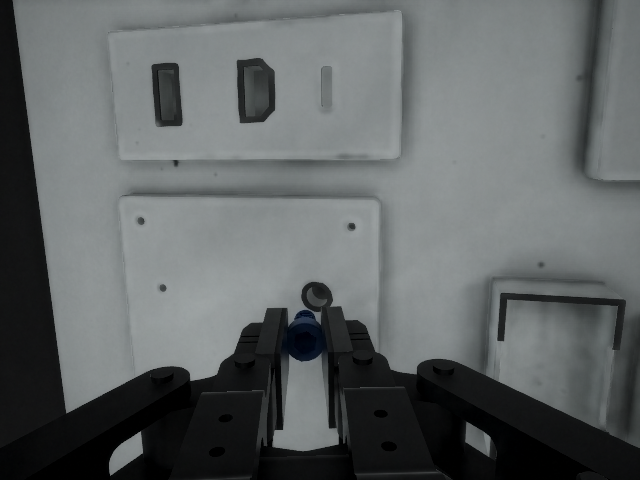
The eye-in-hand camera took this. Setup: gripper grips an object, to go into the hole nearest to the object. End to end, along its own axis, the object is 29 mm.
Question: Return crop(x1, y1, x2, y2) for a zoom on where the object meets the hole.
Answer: crop(260, 260, 360, 360)
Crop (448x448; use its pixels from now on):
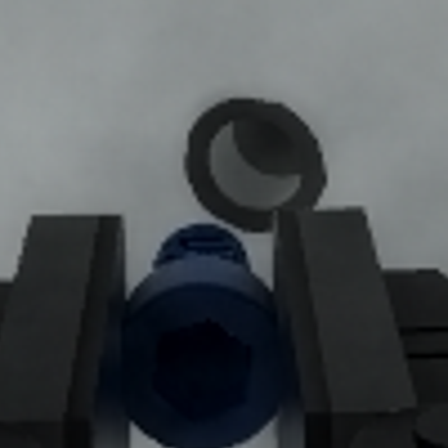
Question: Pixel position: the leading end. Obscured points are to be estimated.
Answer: (202, 268)
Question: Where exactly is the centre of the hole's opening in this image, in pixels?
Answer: (254, 165)
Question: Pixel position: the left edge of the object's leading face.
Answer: (153, 267)
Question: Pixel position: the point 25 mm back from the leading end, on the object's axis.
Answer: (200, 356)
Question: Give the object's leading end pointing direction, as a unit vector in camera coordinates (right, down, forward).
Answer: [-0.03, -0.09, 1.00]
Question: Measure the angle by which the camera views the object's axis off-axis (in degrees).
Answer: 15°
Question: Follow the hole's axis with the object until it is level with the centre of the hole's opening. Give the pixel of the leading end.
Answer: (233, 223)
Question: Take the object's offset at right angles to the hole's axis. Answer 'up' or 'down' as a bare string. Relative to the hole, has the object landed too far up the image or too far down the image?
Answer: down
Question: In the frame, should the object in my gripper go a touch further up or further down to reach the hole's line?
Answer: up
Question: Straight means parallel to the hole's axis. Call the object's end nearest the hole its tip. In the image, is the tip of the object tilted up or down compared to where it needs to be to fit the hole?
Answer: down
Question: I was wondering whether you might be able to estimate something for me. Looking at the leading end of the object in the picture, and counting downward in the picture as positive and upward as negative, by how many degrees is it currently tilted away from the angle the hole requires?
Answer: +7°
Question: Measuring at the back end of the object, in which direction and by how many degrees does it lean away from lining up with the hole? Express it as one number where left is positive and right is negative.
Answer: -14°
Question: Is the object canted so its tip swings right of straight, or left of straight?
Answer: Left
